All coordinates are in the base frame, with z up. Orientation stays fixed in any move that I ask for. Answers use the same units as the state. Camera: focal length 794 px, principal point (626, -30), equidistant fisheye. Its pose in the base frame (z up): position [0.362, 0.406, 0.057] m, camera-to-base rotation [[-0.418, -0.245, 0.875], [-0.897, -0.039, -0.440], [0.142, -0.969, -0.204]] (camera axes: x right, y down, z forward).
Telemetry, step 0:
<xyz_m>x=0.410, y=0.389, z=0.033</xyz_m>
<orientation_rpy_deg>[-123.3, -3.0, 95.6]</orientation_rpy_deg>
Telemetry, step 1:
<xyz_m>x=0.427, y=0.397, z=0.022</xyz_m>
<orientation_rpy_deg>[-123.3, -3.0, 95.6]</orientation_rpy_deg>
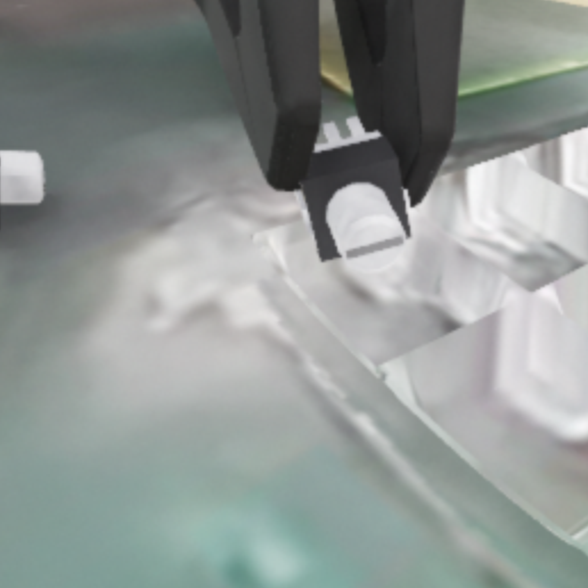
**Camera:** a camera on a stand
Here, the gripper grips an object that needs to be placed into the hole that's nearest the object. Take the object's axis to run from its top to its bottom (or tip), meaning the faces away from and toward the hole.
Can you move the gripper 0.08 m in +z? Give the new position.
x=0.427, y=0.397, z=0.102

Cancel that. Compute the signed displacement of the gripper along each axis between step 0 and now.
x=0.017, y=0.008, z=-0.011

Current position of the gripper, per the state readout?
x=0.427, y=0.397, z=0.022
